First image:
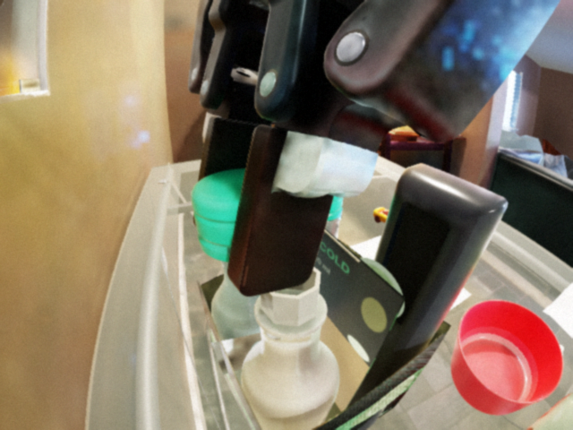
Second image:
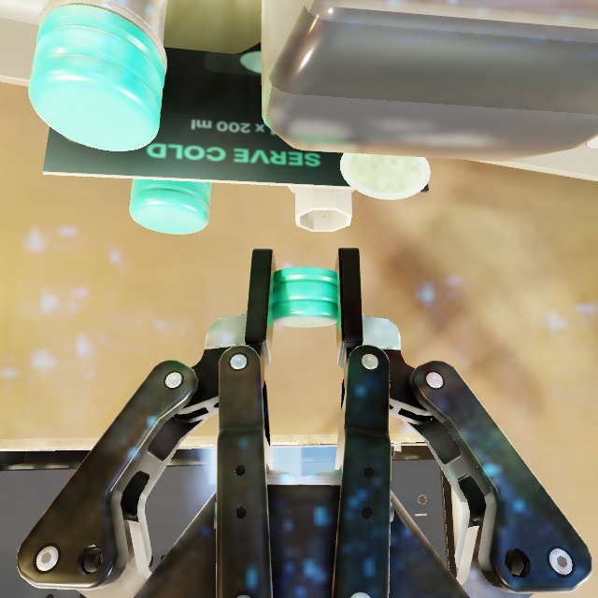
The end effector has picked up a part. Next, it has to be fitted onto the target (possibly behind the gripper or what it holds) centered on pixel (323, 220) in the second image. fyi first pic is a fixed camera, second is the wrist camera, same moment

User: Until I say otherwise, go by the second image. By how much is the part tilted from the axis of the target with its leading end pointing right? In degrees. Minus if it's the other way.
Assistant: 0

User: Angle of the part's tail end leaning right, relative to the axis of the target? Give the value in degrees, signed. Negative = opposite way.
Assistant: 0

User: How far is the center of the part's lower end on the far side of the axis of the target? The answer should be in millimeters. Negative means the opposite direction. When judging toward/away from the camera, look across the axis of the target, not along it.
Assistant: 12.1

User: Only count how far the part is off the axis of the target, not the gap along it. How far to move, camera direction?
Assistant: 12.1 mm toward the camera.
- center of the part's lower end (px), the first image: [243, 236]
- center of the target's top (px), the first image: [290, 277]
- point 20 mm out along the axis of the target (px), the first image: [290, 223]
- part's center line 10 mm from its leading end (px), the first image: [239, 204]
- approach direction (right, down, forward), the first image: [0.01, 0.88, 0.47]
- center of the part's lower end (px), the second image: [305, 277]
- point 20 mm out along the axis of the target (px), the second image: [323, 275]
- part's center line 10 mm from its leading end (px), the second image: [305, 303]
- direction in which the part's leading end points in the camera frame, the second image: [0.01, -0.97, 0.24]
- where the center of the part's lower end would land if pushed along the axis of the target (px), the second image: [305, 234]
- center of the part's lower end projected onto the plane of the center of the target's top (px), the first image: [248, 280]

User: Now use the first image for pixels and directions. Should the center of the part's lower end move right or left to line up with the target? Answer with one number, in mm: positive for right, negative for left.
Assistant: 13.7

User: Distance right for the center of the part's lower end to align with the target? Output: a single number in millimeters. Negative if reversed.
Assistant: 13.7

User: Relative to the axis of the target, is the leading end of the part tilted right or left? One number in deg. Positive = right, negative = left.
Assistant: 1
